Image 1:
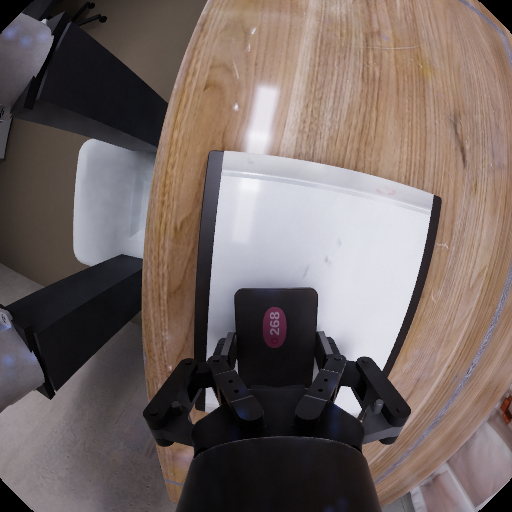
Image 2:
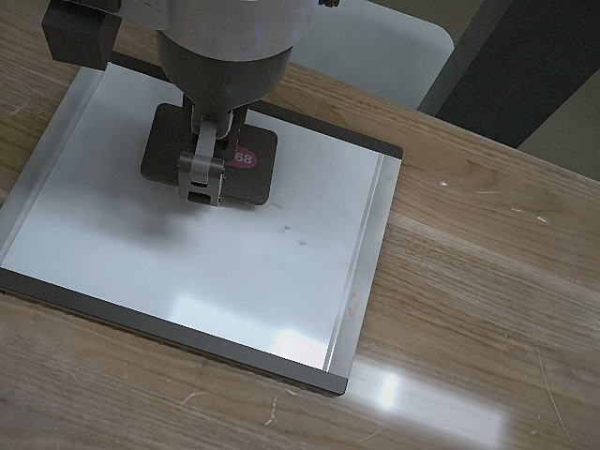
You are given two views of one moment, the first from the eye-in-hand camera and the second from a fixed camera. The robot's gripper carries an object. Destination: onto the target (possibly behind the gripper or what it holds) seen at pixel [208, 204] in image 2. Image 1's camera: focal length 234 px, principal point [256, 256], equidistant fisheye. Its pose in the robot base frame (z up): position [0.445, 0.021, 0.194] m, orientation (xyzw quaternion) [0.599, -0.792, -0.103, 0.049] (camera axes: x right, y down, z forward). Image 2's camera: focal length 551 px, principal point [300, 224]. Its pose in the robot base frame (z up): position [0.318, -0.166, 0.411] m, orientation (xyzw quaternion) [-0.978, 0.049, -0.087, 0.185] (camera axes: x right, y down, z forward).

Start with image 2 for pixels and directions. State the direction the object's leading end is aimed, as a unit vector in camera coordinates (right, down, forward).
[-0.28, 0.35, 0.89]
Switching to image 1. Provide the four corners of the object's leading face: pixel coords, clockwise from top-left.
[234, 287], [317, 286], [310, 386], [239, 387]
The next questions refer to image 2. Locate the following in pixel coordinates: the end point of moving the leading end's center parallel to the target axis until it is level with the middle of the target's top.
[211, 165]
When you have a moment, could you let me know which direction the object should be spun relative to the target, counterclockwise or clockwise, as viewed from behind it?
Clockwise
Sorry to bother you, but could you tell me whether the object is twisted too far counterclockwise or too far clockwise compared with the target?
Counterclockwise
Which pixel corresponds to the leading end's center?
[211, 156]
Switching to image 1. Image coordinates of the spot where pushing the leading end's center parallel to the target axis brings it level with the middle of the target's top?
[275, 333]
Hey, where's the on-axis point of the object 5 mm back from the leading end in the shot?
[276, 345]
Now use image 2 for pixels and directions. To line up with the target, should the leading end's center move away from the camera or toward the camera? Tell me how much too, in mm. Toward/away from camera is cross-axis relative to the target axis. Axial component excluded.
toward, 34.0 mm
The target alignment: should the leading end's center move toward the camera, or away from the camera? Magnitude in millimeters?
toward, 34.0 mm
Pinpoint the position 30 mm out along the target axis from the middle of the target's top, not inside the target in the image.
[208, 187]
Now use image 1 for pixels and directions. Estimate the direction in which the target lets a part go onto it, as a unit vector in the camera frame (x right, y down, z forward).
[0.05, -0.22, 0.97]
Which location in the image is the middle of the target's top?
[312, 328]
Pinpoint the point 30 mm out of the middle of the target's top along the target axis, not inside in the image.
[319, 347]
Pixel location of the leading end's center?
[276, 342]
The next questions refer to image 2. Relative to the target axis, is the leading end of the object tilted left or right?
left
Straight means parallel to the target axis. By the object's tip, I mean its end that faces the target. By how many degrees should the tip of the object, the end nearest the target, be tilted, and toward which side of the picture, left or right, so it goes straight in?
7° to the right
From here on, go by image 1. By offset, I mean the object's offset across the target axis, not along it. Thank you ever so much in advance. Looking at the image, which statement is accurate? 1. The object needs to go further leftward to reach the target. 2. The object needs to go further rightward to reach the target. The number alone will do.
2
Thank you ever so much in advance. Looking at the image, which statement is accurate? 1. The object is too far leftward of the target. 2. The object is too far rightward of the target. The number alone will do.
1
